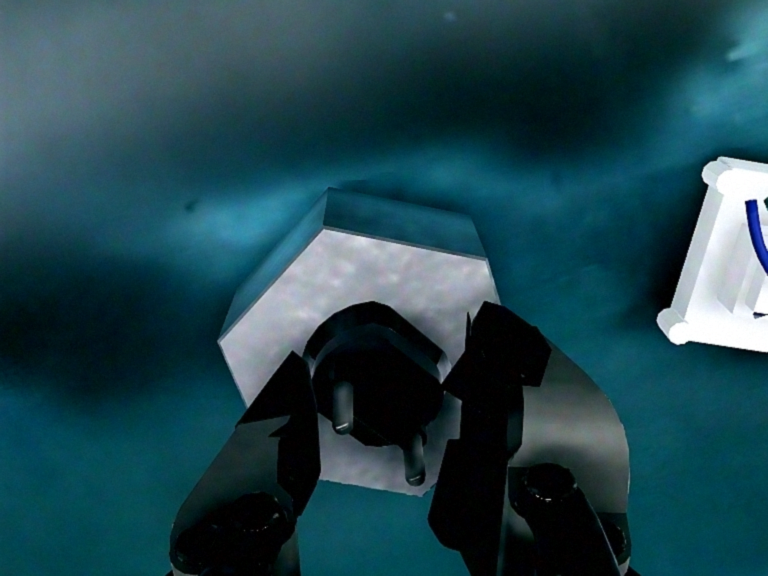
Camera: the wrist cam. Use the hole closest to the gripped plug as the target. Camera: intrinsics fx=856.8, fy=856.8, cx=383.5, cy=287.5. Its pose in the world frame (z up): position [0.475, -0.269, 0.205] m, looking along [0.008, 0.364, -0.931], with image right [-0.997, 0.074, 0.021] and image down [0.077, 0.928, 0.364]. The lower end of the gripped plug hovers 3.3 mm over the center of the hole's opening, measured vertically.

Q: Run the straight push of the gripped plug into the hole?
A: Not yet. Swing the gripped plug's rear end 5 degrees towards the camera, pivoting on its leading end. Then slide it straight in.
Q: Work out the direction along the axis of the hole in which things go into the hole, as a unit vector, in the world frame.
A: [0.00, 0.00, -1.00]
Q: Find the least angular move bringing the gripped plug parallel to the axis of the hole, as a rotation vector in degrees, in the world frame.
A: [5, 0, 0]
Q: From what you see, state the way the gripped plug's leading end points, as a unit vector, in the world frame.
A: [0.00, -0.09, -1.00]
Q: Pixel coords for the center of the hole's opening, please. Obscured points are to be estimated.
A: (375, 371)
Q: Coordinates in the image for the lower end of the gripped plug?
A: (376, 378)
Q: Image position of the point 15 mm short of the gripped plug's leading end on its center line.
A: (378, 417)
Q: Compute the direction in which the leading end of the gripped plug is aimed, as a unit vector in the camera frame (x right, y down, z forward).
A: [-0.03, -0.45, 0.89]
